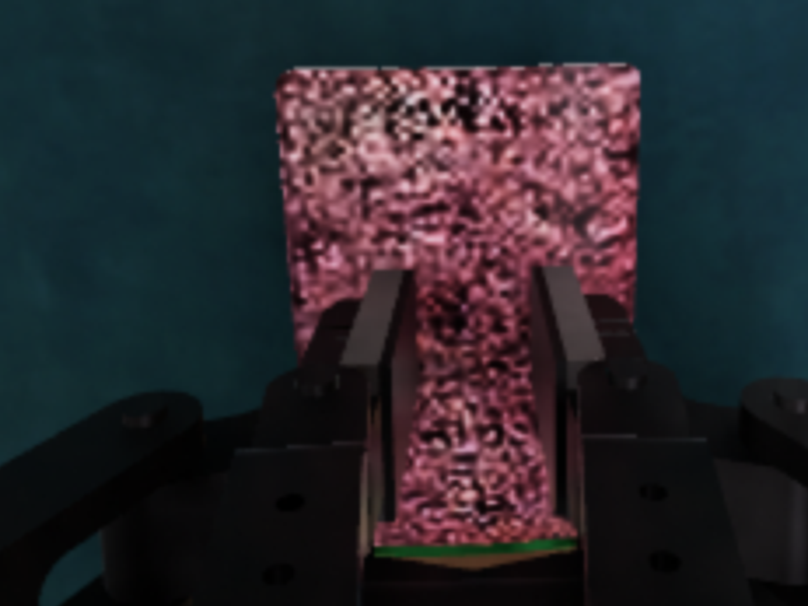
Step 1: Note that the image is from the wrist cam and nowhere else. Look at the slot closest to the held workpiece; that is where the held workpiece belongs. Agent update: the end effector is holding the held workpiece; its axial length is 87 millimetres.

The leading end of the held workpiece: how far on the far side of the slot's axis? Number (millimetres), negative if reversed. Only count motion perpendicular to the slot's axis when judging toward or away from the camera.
0.6
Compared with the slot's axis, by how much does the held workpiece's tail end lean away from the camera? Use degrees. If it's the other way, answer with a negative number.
-4
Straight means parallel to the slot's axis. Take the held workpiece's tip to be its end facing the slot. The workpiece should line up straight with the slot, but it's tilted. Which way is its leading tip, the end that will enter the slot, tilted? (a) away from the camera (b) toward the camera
a
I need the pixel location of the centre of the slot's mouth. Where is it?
[466, 546]
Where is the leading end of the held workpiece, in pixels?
[470, 540]
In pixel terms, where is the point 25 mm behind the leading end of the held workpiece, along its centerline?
[467, 419]
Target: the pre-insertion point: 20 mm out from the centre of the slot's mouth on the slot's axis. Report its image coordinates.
[464, 445]
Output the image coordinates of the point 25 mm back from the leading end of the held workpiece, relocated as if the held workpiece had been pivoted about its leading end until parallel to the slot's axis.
[467, 413]
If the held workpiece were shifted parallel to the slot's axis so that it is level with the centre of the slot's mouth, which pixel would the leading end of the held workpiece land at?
[470, 543]
